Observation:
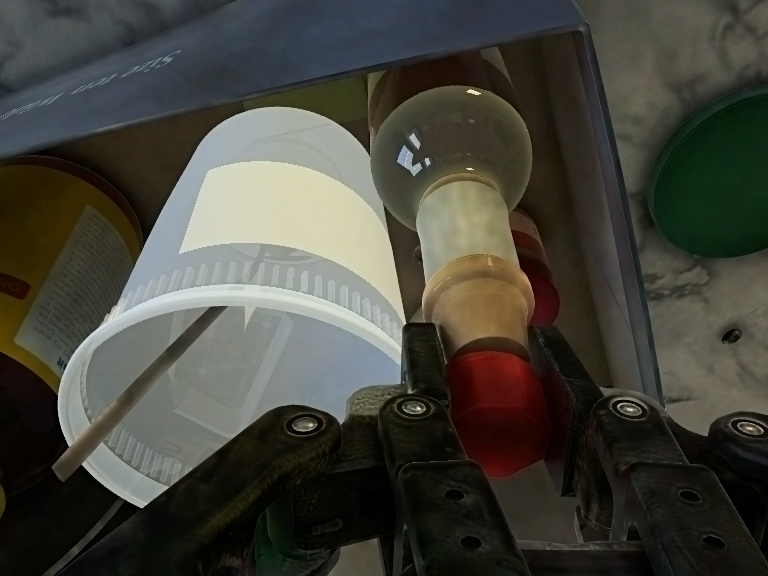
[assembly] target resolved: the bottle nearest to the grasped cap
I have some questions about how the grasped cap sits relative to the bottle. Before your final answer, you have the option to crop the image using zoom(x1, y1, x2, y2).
zoom(370, 320, 540, 490)
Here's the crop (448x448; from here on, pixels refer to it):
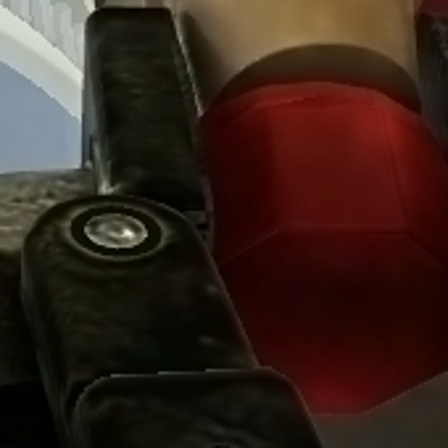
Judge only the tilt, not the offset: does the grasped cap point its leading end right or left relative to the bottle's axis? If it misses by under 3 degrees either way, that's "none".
none
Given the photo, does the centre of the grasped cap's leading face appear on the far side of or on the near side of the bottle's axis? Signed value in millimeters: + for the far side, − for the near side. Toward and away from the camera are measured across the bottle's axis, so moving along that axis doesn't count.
4.8
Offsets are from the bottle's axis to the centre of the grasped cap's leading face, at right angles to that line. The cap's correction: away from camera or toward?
Toward the camera.
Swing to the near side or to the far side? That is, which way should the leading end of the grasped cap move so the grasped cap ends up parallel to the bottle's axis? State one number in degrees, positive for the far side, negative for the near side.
1
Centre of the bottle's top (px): (314, 121)
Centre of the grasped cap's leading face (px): (299, 181)
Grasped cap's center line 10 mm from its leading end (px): (314, 277)
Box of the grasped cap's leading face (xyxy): [156, 79, 441, 273]
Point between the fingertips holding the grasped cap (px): (278, 107)
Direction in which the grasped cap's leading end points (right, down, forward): [-0.02, -0.65, 0.76]
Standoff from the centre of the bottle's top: 1.9 mm
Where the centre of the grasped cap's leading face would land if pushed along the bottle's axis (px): (296, 165)
